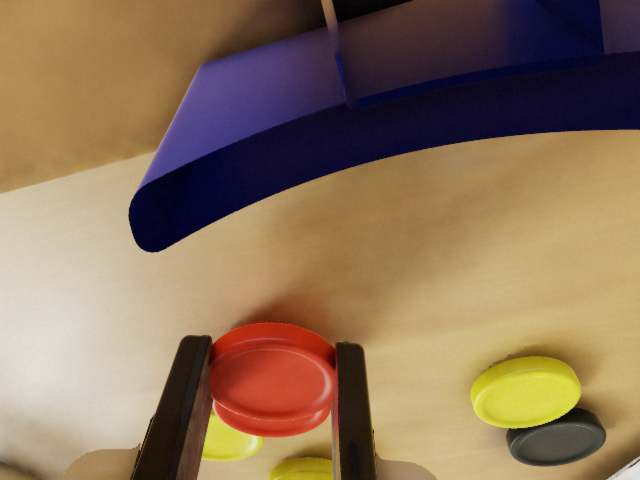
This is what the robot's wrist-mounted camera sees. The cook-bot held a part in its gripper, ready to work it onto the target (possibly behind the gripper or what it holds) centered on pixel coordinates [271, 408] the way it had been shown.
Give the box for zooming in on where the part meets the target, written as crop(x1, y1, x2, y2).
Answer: crop(170, 200, 450, 480)
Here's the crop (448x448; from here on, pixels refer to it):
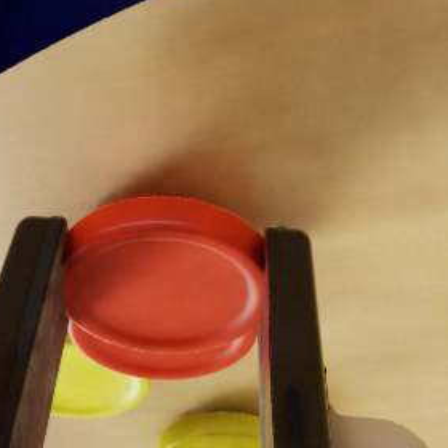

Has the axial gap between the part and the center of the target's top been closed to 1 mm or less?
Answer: Yes

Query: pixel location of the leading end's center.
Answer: (166,263)

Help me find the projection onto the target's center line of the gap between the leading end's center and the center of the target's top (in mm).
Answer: 0 mm

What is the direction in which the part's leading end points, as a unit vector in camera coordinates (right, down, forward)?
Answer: [0.00, -0.64, 0.77]

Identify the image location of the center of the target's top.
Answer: (162,333)

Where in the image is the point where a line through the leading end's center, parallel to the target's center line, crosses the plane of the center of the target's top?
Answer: (166,262)

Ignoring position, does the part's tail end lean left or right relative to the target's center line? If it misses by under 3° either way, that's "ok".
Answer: ok

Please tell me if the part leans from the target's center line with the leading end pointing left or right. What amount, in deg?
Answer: 0°

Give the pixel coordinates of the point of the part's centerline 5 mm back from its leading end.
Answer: (164,293)

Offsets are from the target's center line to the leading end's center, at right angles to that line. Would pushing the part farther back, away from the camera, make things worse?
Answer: No

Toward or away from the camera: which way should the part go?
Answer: Away from the camera

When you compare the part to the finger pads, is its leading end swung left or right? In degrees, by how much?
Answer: 0°
